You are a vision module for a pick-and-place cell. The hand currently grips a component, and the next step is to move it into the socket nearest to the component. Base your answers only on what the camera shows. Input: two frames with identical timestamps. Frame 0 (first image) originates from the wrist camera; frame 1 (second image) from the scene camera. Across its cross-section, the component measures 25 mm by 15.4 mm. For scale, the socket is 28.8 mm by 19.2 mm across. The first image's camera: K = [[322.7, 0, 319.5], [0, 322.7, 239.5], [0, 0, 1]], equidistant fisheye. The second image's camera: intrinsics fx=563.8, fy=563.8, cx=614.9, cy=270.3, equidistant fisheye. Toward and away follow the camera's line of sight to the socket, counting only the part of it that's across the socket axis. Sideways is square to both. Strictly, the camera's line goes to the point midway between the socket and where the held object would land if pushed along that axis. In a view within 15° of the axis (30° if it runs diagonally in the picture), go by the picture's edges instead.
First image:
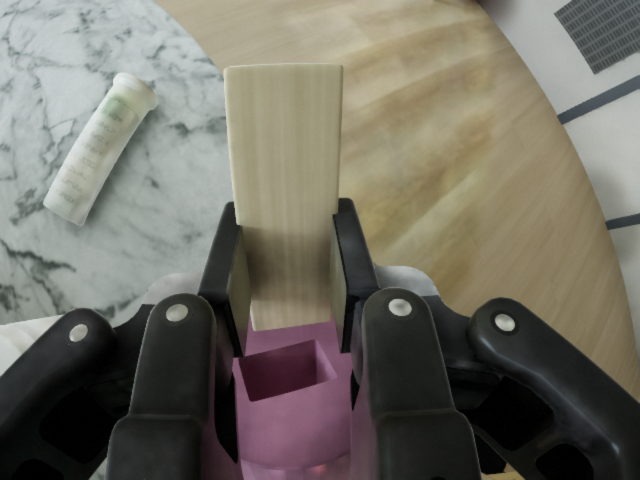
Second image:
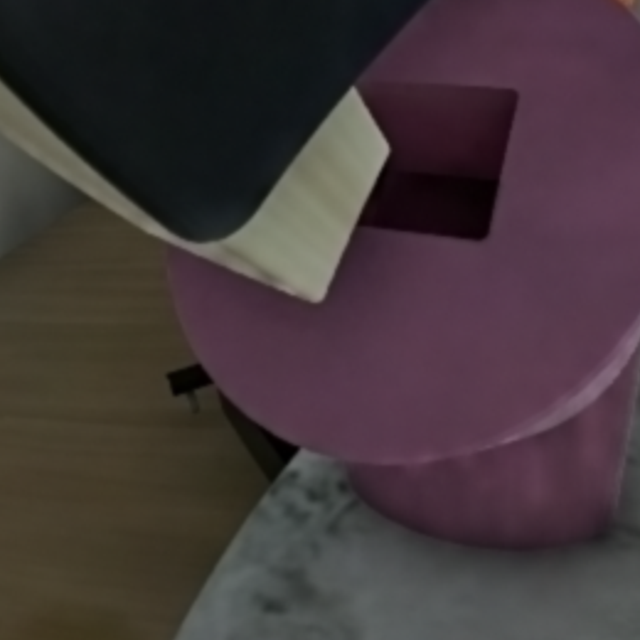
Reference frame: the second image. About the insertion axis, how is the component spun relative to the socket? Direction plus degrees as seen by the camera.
CW 9.2°
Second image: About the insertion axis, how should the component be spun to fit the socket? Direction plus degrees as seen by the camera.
CCW 9.2°
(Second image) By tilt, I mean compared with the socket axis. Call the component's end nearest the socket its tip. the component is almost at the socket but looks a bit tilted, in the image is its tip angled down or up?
its tip is angled down.
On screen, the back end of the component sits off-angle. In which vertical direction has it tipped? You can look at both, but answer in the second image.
Up
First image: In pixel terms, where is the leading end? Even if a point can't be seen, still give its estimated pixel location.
(289, 310)
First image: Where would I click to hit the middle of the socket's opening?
(285, 368)
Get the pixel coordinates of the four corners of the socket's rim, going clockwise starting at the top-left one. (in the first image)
(237, 358), (316, 338), (338, 377), (250, 402)
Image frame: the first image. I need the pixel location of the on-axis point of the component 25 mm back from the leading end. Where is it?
(286, 246)
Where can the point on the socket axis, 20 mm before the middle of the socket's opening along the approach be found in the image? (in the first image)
(281, 324)
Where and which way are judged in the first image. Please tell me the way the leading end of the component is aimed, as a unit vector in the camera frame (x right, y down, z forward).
[-0.02, 0.85, 0.53]
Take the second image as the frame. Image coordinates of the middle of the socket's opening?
(388, 150)
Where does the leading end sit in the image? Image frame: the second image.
(255, 191)
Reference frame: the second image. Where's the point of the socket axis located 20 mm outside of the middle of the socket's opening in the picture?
(316, 53)
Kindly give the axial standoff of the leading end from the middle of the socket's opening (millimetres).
14 mm
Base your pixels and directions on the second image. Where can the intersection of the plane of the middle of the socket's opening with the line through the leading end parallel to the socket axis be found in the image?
(320, 237)
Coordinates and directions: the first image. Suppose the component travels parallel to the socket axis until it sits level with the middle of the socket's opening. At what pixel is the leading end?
(291, 340)
